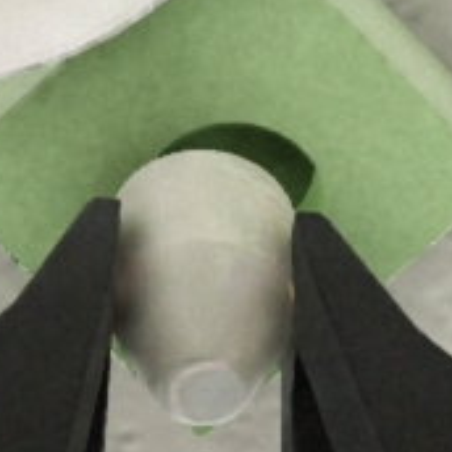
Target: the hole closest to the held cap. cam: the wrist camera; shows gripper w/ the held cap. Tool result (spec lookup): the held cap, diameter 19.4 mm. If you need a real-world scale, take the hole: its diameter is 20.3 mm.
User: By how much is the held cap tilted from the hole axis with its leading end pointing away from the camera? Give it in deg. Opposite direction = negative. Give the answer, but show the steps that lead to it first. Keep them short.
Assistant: If it were straight, the held cap would be seen about 24° from end-on
It's seen about 37° from end-on
Its tail end leans 37 - 24 = 13° further from the camera, so its leading end points nearer to the camera
So: -13
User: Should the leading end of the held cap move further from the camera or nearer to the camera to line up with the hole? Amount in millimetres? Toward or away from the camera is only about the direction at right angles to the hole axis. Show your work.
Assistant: Leading end at (202, 224), hole at (232, 211)
Gap along the axis ≈ 3.7 mm
Pushed straight in, it lands at (201, 210)
Its miss has a component of 4.1 px nearer to the camera
Scale that way ≈ 8.71 px/mm
Offset = 4.1 / 8.71 = 0.5 mm
So: Further, 0.5 mm
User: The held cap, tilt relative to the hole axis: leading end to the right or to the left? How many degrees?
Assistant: Right, 2 deg
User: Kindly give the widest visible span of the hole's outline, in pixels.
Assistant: 191 px
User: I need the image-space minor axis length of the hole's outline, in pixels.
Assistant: 176 px
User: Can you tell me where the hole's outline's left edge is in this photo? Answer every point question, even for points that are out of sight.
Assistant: (137, 219)
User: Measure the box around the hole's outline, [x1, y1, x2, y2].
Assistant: [137, 122, 327, 299]
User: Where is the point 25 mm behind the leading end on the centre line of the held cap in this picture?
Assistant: (202, 386)
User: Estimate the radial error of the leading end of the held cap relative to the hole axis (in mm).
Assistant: 3.3 mm
